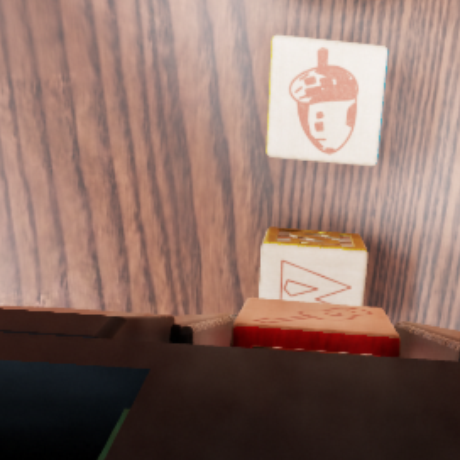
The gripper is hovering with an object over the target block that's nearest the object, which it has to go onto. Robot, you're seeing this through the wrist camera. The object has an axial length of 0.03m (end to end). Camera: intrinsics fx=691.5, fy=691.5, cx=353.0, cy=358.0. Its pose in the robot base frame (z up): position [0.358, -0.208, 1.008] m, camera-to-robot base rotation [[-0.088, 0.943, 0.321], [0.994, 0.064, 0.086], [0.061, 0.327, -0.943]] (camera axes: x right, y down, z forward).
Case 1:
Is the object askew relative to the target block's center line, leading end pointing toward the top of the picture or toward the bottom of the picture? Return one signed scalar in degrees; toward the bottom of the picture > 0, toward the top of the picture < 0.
5
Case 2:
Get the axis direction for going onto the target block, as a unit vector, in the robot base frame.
[0.00, 0.00, -1.00]
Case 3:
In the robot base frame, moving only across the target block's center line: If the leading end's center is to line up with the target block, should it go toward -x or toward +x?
-x
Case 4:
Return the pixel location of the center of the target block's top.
(311, 298)
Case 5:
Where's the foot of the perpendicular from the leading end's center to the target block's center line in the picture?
(312, 352)
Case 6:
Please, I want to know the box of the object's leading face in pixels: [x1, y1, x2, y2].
[238, 295, 385, 436]
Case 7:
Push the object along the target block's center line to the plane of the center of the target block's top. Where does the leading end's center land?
(310, 311)
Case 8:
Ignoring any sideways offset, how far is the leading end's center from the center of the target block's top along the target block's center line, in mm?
Can't tell exactly when looking along the axis: probably 35 to 55 mm. A side view would settle it.
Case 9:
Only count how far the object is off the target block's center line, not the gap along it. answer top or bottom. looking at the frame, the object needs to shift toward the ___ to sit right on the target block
top
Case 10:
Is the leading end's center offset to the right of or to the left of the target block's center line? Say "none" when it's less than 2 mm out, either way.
none
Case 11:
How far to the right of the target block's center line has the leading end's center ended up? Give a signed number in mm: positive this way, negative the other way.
0
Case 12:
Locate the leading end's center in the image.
(310, 368)
